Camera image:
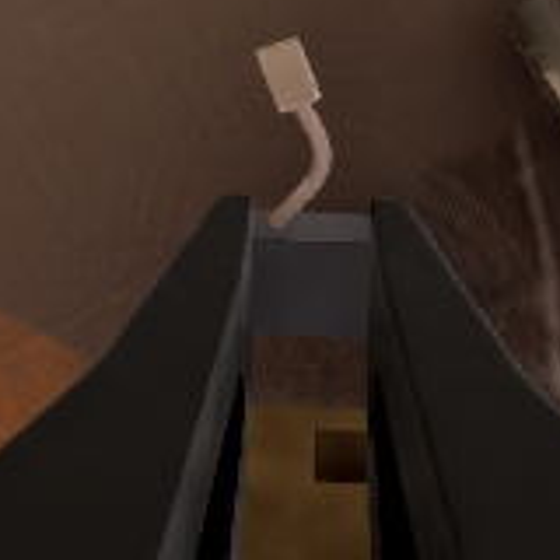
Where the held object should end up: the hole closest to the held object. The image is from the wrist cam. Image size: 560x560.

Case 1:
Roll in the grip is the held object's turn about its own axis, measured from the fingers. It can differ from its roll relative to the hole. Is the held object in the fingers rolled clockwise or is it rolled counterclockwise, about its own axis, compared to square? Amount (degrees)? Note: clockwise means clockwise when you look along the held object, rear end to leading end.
6 degrees clockwise

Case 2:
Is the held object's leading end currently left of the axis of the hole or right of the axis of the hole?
Left

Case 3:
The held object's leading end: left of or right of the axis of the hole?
Left

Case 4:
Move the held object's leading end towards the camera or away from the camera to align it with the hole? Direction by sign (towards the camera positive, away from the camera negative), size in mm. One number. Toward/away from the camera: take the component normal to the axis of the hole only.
-9

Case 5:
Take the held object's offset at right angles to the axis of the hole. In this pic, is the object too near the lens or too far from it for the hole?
Too near

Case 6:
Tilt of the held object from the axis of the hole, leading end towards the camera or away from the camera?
Towards

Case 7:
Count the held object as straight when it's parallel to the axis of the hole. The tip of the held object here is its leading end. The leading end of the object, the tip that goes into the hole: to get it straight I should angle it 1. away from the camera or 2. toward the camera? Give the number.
1

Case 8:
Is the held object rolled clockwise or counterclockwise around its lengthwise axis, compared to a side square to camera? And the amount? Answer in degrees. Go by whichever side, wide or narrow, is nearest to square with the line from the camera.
6 degrees clockwise
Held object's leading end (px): (310, 322)
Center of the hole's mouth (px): (385, 457)
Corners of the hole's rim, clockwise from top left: (315, 428), (454, 433), (460, 487), (313, 481)
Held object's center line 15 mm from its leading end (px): (308, 177)
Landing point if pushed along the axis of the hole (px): (308, 521)
